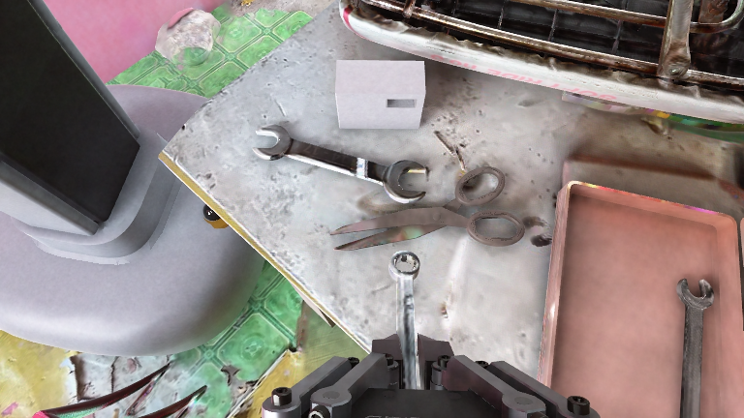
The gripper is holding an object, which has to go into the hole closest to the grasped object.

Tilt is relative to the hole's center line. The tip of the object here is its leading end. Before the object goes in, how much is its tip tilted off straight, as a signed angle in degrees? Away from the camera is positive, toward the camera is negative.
+18.2°
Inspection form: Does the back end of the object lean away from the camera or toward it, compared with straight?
The back end leans 18.2° toward the camera.
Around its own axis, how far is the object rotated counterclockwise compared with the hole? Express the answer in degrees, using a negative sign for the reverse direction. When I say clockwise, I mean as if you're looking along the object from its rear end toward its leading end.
+0.6
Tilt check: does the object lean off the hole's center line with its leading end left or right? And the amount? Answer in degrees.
1.0 degrees left
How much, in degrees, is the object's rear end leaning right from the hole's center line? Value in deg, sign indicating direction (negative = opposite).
+1.0
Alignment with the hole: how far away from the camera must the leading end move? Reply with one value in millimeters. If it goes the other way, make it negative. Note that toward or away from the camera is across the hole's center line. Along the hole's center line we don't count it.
+13.4
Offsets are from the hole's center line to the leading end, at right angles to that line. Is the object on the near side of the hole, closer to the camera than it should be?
Yes
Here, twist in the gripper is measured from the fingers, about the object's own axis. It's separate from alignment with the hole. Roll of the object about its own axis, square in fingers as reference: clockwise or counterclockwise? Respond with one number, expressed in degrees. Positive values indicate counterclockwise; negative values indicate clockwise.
-0.7
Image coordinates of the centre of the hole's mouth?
(401, 103)
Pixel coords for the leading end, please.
(404, 253)
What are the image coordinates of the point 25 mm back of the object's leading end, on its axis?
(405, 290)
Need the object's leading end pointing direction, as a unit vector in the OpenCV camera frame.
[0.01, -0.76, 0.65]
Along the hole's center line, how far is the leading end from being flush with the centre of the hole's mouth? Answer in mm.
118.1 mm
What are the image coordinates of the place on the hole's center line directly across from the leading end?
(404, 259)
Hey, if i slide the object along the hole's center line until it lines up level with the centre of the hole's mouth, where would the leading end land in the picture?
(400, 91)
